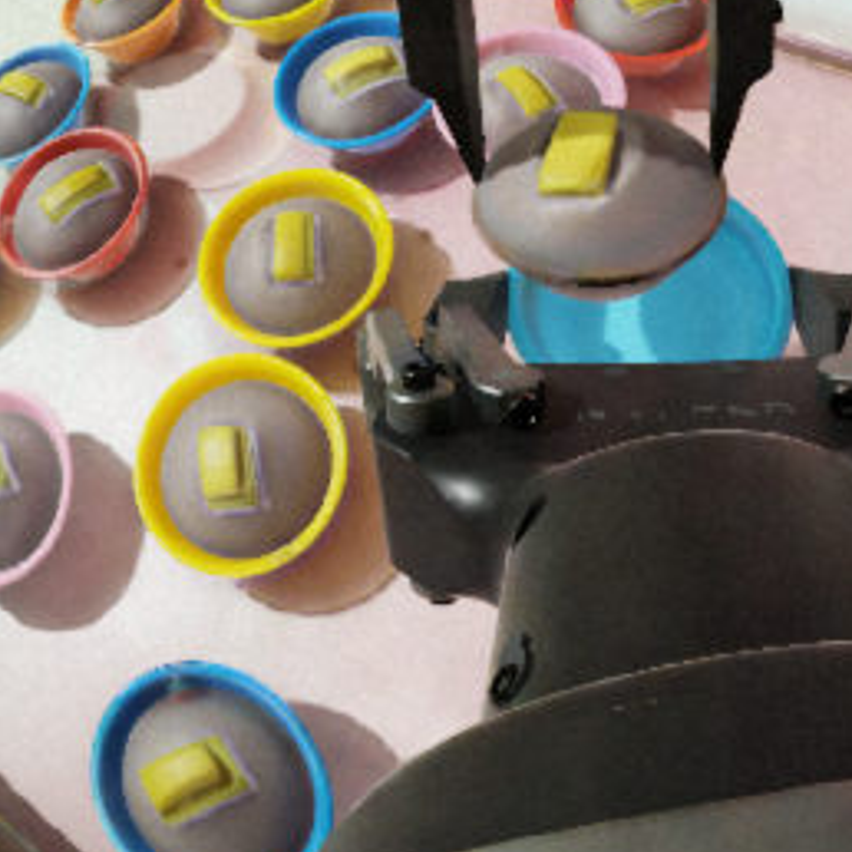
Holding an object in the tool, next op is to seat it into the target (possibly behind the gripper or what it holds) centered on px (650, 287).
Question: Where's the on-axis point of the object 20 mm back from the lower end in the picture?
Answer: (599, 185)
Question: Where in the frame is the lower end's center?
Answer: (604, 244)
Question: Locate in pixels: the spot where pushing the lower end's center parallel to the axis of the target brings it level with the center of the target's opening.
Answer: (604, 263)
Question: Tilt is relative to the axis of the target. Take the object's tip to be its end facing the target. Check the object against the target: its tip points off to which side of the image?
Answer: Right
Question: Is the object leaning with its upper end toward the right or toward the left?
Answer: Its upper end is leaning toward the left.
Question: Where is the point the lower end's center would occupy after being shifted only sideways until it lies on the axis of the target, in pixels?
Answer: (652, 269)
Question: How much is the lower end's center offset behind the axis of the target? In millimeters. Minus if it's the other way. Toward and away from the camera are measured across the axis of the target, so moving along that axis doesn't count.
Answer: 7
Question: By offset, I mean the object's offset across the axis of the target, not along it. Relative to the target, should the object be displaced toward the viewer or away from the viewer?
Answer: Toward the viewer
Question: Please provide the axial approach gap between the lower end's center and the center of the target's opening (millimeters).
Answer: 9
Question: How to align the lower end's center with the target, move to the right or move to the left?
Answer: right
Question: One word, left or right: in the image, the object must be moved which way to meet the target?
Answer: right
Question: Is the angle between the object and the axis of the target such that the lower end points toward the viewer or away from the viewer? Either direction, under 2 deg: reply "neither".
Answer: toward
